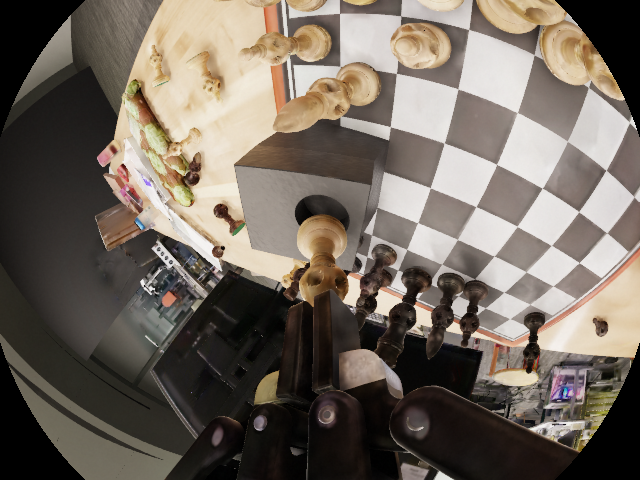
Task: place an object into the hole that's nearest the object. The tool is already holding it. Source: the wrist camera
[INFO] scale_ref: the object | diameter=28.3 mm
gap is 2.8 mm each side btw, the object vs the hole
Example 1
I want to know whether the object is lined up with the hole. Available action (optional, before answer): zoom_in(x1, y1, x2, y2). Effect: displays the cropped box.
zoom_in(230, 140, 400, 310)
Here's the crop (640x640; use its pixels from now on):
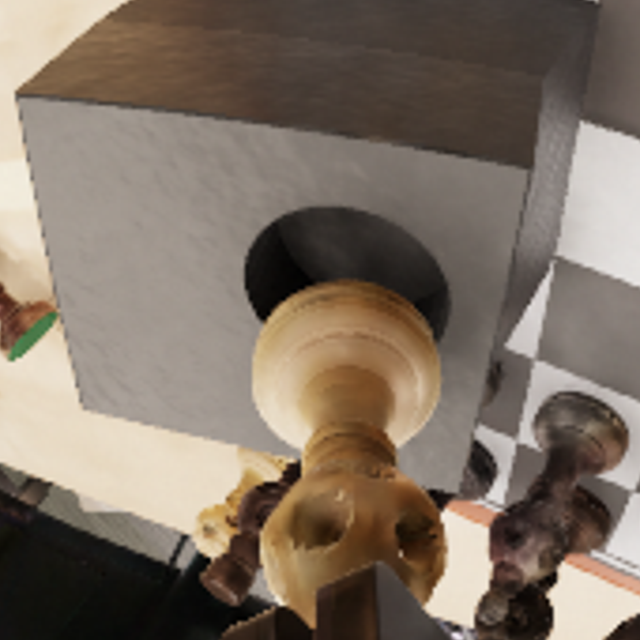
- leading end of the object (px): (345, 360)
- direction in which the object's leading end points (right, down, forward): [0.00, -0.52, 0.86]
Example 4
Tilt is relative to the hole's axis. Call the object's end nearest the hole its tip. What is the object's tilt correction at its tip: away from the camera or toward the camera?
The tip needs 17° toward the camera.
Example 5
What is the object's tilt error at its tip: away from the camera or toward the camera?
The tip is off by 17° away from the camera.
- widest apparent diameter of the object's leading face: 181 px
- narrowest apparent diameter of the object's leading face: 157 px
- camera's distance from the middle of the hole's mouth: 13.9 cm
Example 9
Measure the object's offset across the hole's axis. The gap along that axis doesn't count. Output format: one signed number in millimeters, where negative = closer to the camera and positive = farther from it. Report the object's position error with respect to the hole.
4.4
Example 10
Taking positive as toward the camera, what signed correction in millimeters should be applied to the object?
+4.4 mm
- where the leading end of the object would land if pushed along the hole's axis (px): (359, 322)
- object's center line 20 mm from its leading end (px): (346, 434)
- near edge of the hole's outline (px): (373, 213)
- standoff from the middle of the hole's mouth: 9.1 mm
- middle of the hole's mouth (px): (345, 295)
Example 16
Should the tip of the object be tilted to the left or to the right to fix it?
The tip should be tilted to the right.
